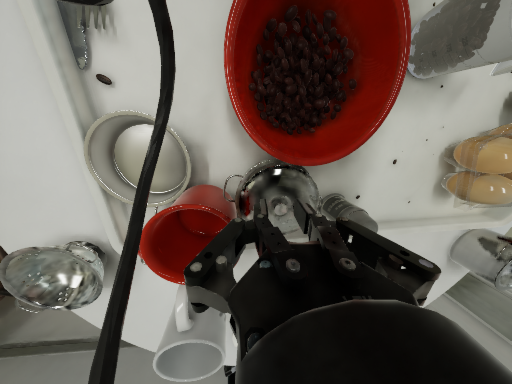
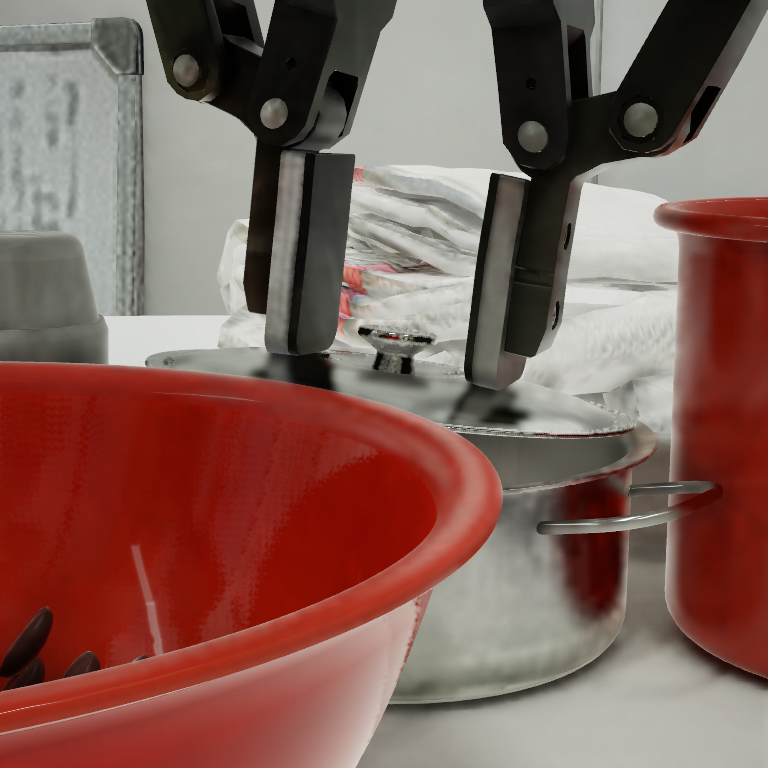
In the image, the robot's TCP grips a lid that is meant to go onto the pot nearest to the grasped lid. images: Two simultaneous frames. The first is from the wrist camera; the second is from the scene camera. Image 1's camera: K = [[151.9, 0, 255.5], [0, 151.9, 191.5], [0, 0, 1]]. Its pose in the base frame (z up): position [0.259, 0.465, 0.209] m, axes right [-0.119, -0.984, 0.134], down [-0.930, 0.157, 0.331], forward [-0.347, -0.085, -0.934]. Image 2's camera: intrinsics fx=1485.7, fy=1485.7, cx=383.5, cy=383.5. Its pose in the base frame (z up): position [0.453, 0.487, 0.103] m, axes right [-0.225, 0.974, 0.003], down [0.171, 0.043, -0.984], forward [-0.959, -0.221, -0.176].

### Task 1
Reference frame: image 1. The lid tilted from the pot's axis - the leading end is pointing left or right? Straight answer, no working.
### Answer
right
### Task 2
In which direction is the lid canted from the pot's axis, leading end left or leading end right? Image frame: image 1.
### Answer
right
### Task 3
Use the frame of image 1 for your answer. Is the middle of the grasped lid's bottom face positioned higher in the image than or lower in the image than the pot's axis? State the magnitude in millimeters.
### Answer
2.1 mm lower
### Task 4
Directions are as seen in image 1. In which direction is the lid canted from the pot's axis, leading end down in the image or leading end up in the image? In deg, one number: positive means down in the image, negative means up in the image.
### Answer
-6
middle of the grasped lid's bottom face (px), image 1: (279, 204)
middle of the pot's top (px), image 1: (276, 200)
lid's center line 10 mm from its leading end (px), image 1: (280, 208)
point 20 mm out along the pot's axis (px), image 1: (281, 207)
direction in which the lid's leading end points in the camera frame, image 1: [-0.04, -0.43, 0.90]
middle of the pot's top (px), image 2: (394, 431)
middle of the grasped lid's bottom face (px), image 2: (390, 391)
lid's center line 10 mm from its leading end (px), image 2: (397, 339)
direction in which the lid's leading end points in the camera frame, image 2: [-0.13, 0.99, 0.11]
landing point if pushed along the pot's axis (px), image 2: (390, 428)
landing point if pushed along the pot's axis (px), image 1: (277, 201)
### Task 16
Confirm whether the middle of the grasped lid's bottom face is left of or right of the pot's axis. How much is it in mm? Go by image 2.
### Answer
0.7 mm left
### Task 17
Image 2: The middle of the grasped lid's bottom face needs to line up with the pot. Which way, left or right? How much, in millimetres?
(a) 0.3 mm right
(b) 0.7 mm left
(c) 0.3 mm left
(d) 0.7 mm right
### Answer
d
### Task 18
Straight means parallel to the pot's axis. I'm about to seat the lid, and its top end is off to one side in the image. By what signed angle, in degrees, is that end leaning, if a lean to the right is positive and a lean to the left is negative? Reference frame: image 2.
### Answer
7°
